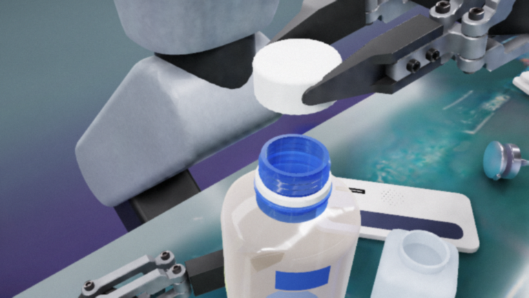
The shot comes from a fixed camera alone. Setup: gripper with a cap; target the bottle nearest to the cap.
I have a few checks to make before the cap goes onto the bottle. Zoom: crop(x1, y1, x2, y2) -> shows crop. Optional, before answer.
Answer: crop(230, 0, 450, 220)
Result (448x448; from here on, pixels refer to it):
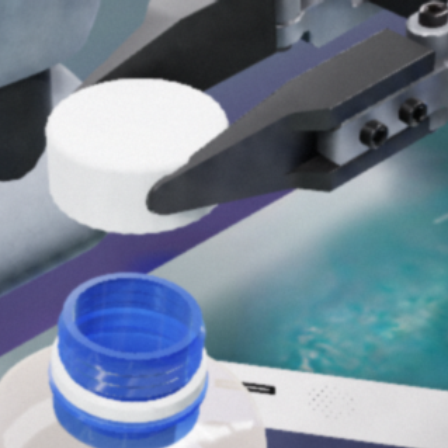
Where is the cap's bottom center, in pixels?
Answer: (136, 183)
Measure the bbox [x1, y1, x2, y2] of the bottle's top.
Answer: [63, 272, 201, 358]
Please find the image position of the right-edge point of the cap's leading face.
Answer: (225, 184)
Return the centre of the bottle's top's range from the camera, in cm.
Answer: 21.5 cm
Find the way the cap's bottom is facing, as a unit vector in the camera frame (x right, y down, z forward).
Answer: [0.05, 0.76, 0.64]
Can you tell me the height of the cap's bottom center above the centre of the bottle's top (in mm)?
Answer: 24.4 mm
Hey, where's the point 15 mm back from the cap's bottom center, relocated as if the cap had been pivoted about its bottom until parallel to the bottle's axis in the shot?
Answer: (141, 118)
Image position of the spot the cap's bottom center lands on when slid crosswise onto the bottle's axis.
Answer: (140, 217)
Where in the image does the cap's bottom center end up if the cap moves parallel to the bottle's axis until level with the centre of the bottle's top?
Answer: (129, 276)
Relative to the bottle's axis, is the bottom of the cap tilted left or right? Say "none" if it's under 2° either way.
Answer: Right
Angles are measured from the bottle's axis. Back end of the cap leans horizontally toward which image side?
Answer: Left
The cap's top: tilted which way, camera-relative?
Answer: Toward the camera.
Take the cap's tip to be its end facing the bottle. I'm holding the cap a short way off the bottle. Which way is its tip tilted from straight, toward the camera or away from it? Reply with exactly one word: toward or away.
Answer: away
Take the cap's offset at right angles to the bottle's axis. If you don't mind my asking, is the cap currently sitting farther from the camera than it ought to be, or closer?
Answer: farther
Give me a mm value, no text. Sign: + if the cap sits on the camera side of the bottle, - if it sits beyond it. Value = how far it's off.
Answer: -13.3
